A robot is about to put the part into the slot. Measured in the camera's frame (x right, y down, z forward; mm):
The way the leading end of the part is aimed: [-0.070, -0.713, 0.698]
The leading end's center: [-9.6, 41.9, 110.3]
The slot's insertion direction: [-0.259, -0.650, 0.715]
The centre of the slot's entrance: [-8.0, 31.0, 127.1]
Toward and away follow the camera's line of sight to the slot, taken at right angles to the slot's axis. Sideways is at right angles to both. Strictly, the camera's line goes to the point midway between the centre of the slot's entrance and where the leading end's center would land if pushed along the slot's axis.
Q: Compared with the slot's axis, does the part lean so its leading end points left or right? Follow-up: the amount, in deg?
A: 11.2 deg right
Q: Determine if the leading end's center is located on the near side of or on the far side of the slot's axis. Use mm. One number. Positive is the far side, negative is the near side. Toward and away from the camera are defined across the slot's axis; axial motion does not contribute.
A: -3.8
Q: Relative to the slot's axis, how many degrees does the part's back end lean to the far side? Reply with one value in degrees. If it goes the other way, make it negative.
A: 2.6
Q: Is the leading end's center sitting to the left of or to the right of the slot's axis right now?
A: Left
